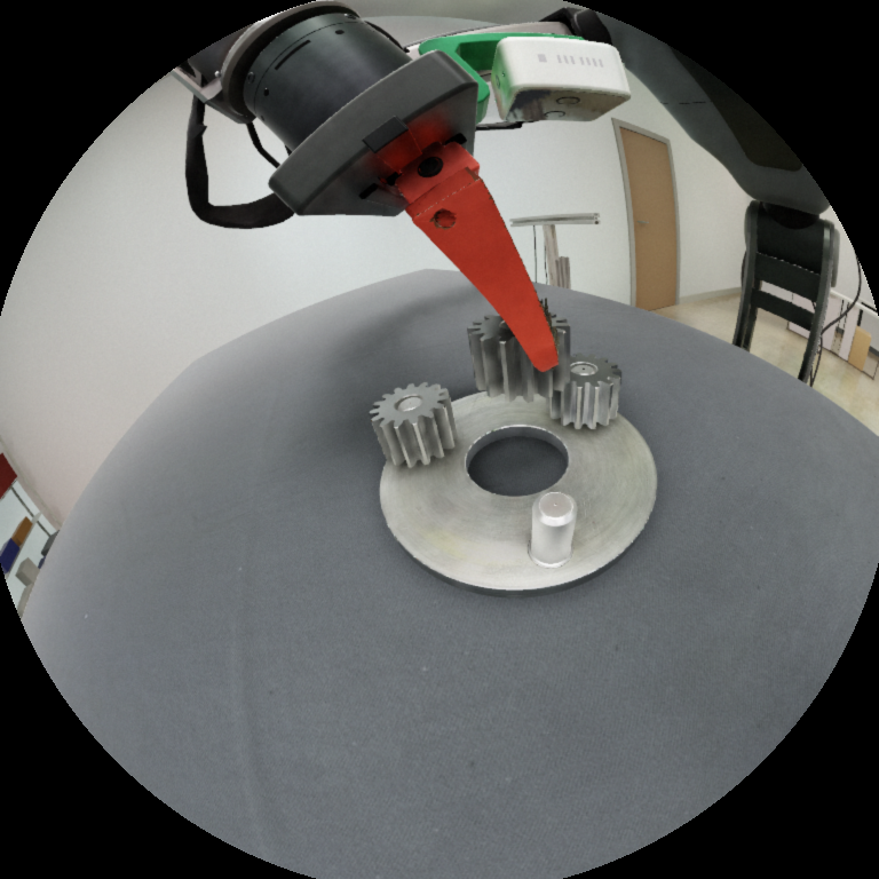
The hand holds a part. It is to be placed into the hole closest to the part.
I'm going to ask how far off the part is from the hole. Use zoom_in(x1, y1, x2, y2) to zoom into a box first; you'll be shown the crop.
zoom_in(350, 310, 610, 570)
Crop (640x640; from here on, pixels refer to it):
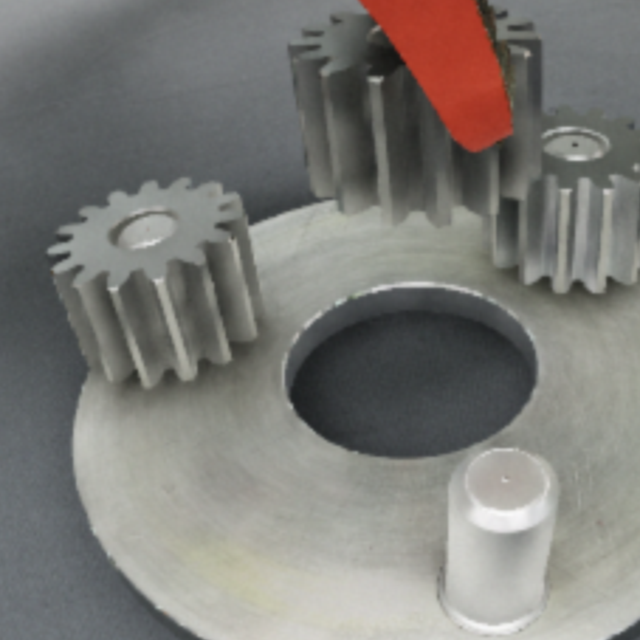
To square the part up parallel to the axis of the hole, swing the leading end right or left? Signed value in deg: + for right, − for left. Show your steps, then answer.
Leading end at (423, 166)
10 mm back along its center line: (420, 115)
If it were straight, that would be at (419, 115)
The difference has a component of 1.1 px right
At about 5.7 px/mm, that's 1.1 / 5.7 = 0.2 mm
Its back end leans asin(0.2 / 10) = 1° that way, so its leading end points left
Answer: 1
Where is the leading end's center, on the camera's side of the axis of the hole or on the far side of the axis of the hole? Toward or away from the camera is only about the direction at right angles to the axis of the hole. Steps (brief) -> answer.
Leading end at (423, 166), hole at (410, 360)
Gap along the axis ≈ 36.7 mm
Pushed straight in, it lands at (433, 324)
Its miss has a component of 34.1 px away from the camera
Scale that way ≈ 3.22 px/mm
Offset = 34.1 / 3.22 = 10.6 mm
Answer: Far side
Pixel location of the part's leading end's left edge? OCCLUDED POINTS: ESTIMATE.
(307, 173)
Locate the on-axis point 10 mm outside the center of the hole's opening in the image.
(407, 320)
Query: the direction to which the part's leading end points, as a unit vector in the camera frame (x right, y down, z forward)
[0.19, 0.78, 0.60]
